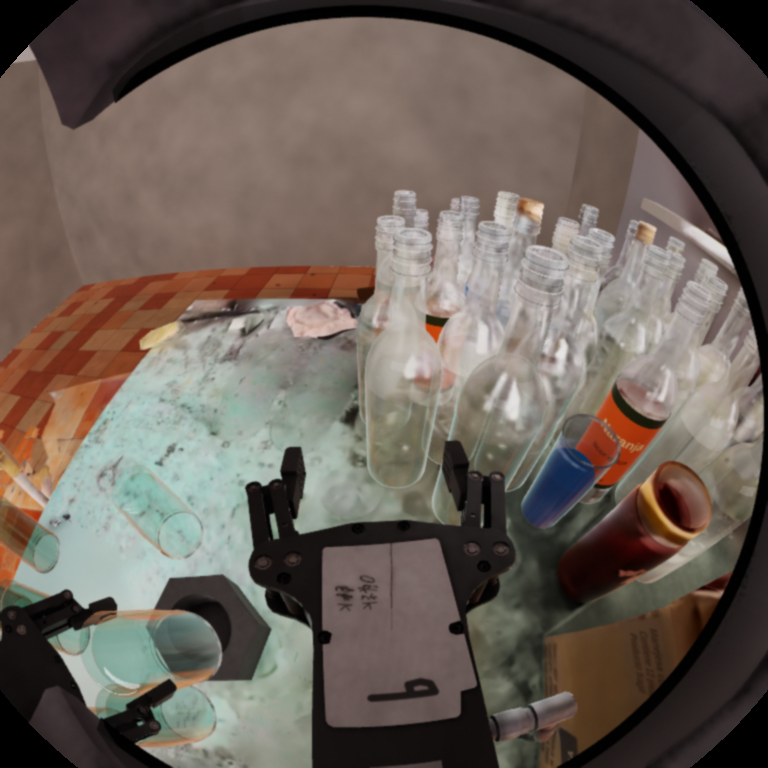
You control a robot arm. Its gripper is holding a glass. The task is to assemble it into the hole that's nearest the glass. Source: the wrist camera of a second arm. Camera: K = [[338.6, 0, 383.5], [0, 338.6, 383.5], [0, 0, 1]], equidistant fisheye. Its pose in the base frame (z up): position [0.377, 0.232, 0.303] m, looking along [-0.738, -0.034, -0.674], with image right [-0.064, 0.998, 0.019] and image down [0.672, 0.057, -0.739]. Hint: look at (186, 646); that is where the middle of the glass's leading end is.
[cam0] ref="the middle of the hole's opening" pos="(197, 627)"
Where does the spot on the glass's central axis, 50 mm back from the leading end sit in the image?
(158, 650)

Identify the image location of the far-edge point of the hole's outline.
(168, 618)

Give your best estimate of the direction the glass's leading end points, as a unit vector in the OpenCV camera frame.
[-0.12, 0.61, 0.78]

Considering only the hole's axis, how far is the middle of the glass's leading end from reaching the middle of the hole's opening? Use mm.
25 mm

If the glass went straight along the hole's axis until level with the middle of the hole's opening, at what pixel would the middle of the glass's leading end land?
(199, 649)

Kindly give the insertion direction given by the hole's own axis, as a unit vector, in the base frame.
[0.00, 0.00, -1.00]

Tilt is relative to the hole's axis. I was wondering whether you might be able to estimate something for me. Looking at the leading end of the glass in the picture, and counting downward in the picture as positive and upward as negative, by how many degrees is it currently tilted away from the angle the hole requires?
-9°

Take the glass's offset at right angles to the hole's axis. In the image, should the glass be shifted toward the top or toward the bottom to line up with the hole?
Toward the top

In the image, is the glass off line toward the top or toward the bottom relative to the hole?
Toward the bottom

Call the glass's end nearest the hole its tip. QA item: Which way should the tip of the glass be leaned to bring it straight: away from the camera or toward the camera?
The tip should be leaned 6° toward the camera.

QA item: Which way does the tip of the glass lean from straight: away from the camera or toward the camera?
The tip leans 6° away from the camera.

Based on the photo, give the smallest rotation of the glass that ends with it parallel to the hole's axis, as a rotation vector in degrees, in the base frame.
[6, -9, 0]

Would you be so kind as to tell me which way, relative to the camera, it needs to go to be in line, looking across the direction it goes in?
Away from the camera

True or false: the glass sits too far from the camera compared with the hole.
False

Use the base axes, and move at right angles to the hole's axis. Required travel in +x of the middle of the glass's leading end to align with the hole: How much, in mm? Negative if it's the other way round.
-21
